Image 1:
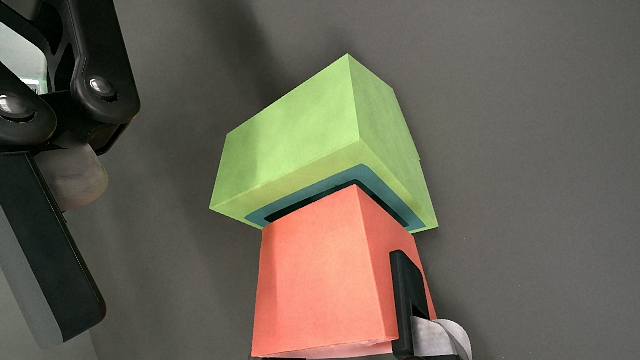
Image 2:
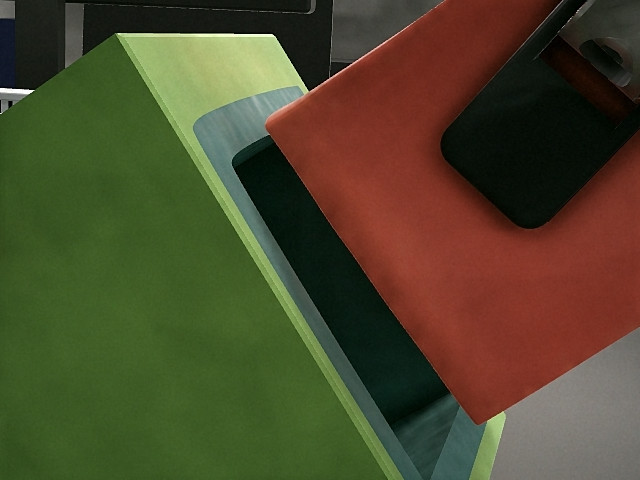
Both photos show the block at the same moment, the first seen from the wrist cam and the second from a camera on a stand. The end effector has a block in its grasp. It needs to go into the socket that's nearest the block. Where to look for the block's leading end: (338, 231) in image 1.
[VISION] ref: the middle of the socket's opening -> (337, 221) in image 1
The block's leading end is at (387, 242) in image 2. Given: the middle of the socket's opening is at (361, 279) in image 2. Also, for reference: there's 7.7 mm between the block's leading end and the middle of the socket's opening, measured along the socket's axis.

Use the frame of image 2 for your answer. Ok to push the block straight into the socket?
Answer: No. Swing the block's back end 4.1 degrees down in the image and 2.4 degrees toward the camera, pivoting on its leading end. Shift the block 3.5 mm down in the image and 1.8 mm toward the camera. Then slide it straight in.
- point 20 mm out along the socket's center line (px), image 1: (339, 255)
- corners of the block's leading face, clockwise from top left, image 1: (255, 226), (355, 182), (414, 235), (327, 261)
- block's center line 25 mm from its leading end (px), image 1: (341, 277)
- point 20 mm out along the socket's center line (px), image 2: (450, 227)
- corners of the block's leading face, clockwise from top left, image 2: (248, 110), (318, 96), (493, 342), (477, 432)
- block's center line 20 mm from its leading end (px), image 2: (474, 182)
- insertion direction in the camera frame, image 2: [-0.82, 0.49, 0.29]
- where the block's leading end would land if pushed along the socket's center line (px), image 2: (353, 262)
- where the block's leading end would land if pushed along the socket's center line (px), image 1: (337, 218)

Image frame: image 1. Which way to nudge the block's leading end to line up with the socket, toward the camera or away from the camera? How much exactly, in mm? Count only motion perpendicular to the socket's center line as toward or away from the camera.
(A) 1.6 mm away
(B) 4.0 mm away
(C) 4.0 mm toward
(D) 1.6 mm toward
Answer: B

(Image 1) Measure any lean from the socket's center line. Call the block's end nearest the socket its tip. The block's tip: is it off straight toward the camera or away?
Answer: Away, by 4.7°.
